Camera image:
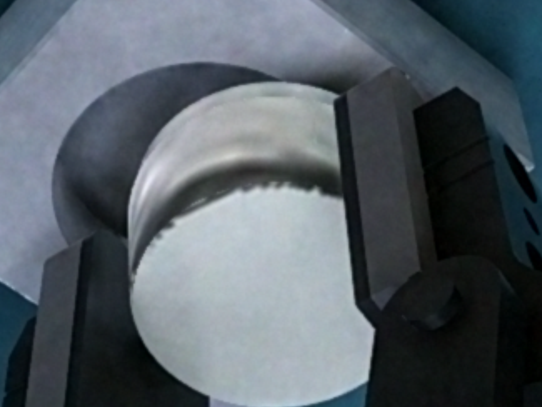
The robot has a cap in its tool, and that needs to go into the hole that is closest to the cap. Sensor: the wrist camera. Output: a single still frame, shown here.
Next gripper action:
Move the cap 7.6 mm left. Then guide it straight in.
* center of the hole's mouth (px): (202, 193)
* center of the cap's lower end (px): (271, 197)
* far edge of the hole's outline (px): (207, 313)
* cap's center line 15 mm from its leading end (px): (274, 279)
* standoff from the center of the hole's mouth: 1.2 mm
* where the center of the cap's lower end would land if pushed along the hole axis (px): (271, 191)
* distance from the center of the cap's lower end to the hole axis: 7.6 mm
